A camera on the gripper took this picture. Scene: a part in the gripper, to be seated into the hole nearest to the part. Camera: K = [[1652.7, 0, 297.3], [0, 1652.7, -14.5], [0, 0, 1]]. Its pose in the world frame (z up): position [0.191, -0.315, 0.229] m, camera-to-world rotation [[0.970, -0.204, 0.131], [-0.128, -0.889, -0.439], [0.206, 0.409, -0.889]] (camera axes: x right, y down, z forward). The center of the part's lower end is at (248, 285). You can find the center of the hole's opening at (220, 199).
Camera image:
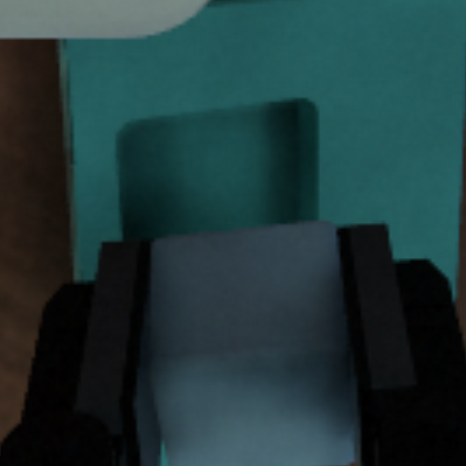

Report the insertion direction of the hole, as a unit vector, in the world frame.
[0.00, 0.00, -1.00]
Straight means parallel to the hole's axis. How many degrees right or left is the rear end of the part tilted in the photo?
12.2° left.
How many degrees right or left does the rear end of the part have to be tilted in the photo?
12.2° right.
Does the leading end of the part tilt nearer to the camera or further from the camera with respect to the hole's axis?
nearer
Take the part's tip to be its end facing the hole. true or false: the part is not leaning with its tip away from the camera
true
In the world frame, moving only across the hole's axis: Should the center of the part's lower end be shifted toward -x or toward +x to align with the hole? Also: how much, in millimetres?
0.1 mm +x
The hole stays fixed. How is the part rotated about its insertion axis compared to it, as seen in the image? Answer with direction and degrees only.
counterclockwise 5.4 degrees
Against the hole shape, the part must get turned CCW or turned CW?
CW
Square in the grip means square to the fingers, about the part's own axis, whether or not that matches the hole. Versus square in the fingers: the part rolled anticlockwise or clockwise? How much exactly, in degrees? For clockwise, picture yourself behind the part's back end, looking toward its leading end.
1.0 degrees anticlockwise
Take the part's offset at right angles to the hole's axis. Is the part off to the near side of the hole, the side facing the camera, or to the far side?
near
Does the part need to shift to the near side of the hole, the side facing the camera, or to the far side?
far
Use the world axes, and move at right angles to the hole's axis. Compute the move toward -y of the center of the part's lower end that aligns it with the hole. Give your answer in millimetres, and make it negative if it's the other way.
3.0
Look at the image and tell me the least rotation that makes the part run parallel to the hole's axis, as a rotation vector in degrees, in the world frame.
[-14, 11, 0]
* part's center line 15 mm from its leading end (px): (251, 377)
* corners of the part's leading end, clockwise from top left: (145, 228), (336, 213), (345, 339), (167, 352)
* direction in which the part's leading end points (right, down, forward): [-0.05, -0.64, 0.76]
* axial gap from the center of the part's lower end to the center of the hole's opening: 26.9 mm
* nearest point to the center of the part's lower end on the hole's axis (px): (252, 303)
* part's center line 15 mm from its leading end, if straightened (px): (269, 352)
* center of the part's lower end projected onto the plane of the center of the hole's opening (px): (216, 182)
